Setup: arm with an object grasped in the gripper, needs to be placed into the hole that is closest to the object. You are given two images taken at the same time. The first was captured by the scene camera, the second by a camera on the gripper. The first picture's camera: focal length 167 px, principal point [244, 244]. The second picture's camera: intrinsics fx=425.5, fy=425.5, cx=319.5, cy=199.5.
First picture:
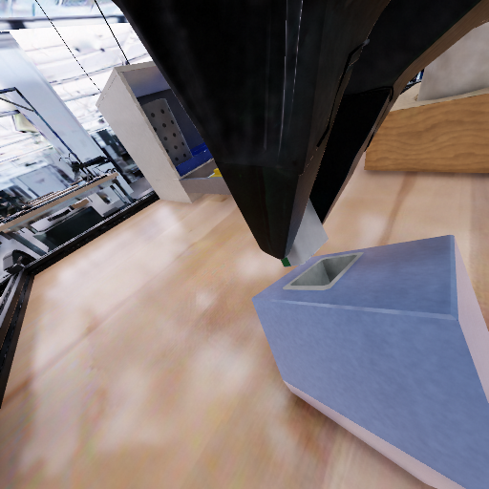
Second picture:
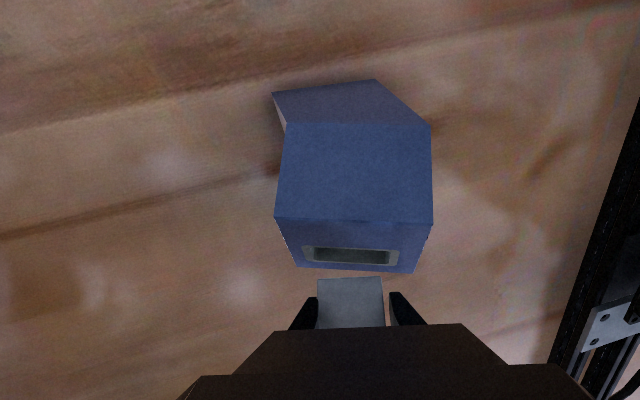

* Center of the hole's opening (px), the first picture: [324, 269]
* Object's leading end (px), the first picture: [307, 253]
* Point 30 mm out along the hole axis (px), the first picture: [299, 202]
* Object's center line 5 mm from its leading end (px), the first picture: [302, 243]
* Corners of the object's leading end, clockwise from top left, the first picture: [282, 268], [309, 244], [330, 239], [304, 265]
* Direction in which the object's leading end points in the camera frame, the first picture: [0.46, 0.89, 0.07]
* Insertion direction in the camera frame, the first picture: [0.36, 0.93, 0.02]
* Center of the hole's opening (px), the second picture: [350, 256]
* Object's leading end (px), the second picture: [348, 279]
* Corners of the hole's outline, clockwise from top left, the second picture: [309, 247], [390, 251], [388, 264], [313, 260]
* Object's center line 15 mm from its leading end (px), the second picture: [351, 318]
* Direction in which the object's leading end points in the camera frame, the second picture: [-0.03, -0.91, 0.41]
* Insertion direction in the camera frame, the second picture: [0.08, -0.90, 0.43]
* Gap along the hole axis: 8.1 mm
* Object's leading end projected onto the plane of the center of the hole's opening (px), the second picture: [350, 260]
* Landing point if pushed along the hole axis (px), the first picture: [313, 270]

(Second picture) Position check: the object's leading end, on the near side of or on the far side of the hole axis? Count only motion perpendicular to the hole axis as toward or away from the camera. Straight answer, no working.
Far side

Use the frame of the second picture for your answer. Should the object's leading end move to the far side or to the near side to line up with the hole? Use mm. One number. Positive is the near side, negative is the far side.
5.1

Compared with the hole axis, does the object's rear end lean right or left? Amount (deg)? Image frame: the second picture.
Right, 7°

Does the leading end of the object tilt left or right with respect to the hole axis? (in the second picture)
Left

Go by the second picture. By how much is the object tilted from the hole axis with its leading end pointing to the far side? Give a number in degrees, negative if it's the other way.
-1

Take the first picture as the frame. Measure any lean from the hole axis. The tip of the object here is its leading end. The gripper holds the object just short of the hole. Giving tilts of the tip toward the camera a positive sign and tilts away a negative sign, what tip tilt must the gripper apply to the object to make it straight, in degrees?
+5°

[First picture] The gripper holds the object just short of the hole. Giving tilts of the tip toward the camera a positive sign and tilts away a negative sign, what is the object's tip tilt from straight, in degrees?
-5°

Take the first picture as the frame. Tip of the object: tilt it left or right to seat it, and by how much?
Left by 5°

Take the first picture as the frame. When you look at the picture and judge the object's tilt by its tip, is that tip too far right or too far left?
The tip is too far right.
